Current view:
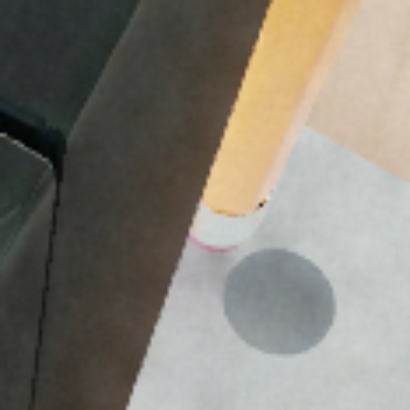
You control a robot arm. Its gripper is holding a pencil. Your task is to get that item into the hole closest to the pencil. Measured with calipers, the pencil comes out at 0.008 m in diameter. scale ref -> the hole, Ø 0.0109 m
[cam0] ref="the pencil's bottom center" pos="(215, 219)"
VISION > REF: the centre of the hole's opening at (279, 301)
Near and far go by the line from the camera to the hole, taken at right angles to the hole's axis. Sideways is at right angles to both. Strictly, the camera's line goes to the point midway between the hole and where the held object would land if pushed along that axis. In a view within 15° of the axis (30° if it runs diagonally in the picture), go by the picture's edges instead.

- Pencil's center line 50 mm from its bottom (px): (272, 68)
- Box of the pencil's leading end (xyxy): [180, 185, 250, 254]
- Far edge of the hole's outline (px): (299, 254)
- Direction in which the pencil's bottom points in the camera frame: [-0.11, 0.31, 0.94]
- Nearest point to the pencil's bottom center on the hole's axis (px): (286, 287)
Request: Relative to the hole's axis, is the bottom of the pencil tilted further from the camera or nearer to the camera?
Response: Further
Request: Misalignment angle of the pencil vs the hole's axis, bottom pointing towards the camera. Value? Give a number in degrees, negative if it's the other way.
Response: -15
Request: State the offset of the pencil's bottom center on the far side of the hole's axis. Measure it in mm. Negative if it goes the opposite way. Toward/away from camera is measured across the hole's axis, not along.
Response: 3.4
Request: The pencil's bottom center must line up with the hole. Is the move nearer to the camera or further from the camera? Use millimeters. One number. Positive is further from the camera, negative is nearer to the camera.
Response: -3.4
